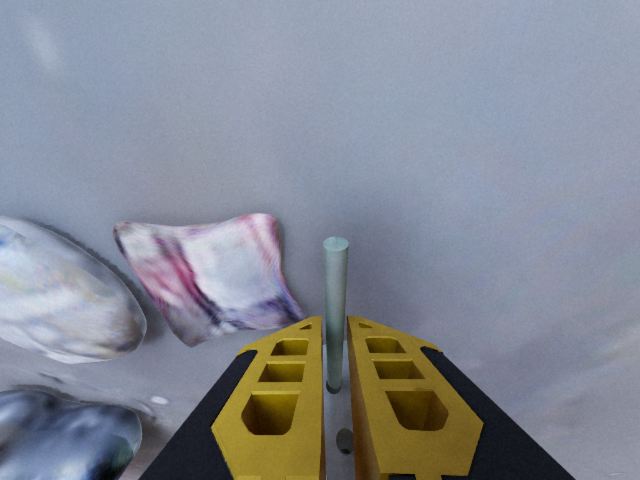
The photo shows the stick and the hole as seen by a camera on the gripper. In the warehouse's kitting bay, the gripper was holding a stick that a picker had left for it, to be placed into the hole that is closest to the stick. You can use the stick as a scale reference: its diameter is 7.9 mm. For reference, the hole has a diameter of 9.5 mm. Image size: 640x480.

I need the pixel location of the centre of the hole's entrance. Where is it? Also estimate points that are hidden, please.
(333, 385)
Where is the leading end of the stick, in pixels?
(334, 380)
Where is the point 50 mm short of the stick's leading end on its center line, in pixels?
(334, 330)
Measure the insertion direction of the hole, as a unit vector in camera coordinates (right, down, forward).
[0.05, 0.87, 0.50]
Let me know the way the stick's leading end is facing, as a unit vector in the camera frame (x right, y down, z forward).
[0.04, 0.83, 0.56]
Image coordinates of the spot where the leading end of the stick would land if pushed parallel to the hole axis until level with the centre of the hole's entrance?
(334, 388)
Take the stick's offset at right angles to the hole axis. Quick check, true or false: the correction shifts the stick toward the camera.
False
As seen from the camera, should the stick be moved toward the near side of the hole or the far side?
far
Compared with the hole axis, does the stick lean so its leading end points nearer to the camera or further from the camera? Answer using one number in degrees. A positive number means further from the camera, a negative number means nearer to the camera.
4
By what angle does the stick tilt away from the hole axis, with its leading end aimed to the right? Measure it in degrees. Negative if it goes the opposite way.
-1
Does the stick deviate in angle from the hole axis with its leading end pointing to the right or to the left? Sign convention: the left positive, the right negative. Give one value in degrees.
1
